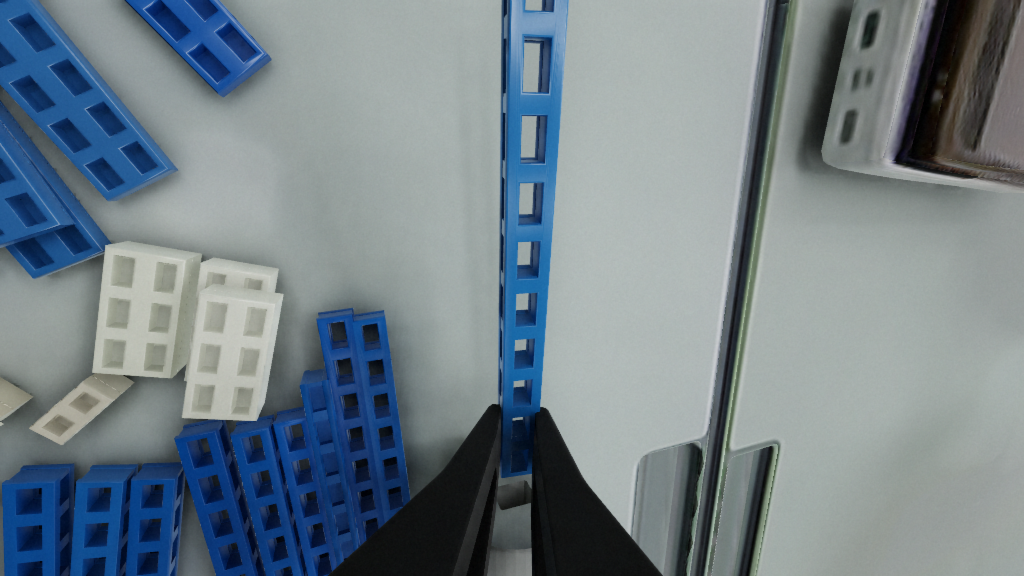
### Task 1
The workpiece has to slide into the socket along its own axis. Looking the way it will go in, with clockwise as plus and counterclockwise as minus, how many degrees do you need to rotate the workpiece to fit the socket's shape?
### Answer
-9°
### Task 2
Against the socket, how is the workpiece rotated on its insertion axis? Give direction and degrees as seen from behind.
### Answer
Clockwise 9°
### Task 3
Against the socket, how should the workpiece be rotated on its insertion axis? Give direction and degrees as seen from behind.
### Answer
Anticlockwise 9°
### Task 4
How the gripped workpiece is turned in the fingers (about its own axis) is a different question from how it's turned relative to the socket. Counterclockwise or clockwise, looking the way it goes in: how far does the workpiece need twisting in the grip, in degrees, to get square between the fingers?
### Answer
clockwise, 14 degrees
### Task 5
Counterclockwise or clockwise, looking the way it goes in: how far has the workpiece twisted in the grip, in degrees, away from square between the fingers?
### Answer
counterclockwise, 14 degrees
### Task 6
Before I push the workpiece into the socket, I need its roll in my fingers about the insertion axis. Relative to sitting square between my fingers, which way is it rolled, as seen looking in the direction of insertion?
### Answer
Counterclockwise
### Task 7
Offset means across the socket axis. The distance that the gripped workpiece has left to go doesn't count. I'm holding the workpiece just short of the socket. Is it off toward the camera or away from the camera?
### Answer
It's off toward the camera.
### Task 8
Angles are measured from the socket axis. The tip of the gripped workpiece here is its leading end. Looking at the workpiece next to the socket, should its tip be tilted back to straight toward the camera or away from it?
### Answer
Its tip should be tilted back toward the camera.
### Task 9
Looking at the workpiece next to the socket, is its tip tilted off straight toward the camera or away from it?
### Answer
Its tip is tilted off away from the camera.
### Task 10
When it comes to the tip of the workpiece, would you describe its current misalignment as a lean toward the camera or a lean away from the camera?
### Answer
Away
